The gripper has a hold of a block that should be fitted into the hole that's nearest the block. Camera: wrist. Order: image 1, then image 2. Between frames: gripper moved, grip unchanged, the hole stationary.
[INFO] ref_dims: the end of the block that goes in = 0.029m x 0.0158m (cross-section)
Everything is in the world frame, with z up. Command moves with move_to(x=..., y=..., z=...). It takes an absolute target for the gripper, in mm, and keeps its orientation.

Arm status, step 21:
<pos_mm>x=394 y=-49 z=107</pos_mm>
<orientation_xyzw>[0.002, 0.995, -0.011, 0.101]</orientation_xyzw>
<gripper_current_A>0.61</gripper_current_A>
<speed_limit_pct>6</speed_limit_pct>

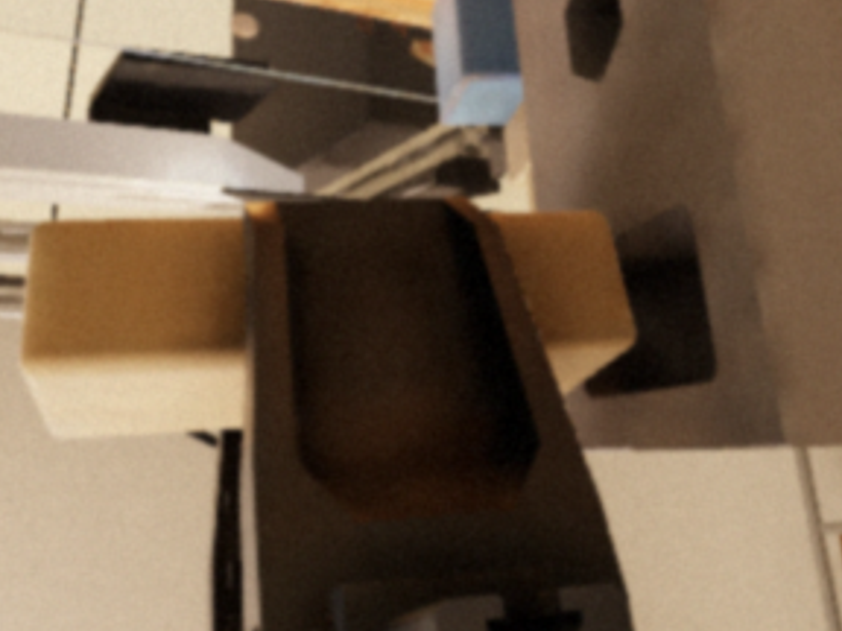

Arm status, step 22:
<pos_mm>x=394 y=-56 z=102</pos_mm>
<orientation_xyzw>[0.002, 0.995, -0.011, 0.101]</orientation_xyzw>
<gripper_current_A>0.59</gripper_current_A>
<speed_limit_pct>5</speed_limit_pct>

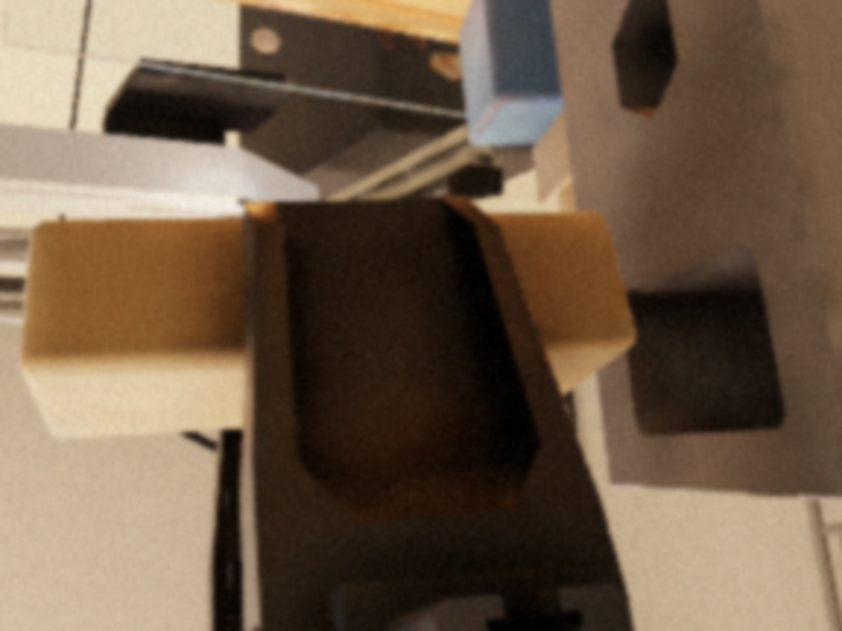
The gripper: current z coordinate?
102 mm
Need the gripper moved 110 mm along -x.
move_to(x=284, y=-56, z=102)
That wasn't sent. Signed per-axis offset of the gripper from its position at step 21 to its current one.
x=0 y=-7 z=-5
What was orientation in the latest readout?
[0.002, 0.995, -0.011, 0.101]
